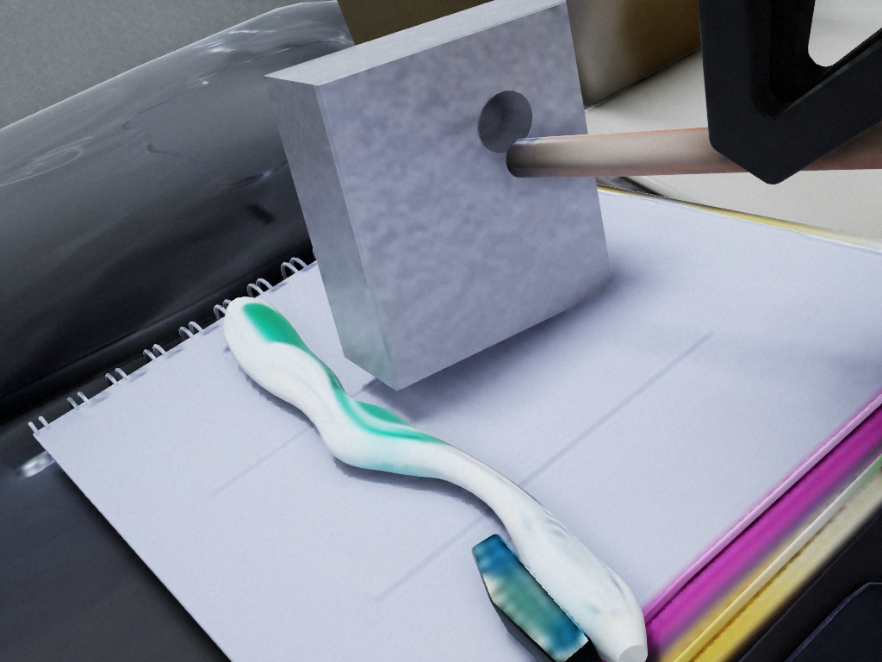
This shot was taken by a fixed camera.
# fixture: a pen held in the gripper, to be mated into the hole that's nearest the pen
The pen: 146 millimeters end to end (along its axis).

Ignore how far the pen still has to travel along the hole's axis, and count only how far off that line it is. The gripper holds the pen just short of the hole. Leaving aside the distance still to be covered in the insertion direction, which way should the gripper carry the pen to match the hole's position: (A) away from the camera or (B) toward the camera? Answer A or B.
B
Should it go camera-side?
Yes.
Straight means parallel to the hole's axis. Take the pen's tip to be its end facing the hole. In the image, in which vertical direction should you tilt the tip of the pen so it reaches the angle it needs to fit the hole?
Up
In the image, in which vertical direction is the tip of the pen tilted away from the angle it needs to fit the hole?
Down
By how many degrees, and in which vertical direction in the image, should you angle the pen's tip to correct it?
10° up
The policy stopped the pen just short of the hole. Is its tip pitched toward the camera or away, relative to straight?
Its tip is pitched toward the camera.
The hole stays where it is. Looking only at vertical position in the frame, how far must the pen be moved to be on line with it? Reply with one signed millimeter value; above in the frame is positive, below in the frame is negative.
+7.2 mm
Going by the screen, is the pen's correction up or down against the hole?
The correction is up on the screen.
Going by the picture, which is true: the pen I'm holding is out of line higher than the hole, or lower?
lower
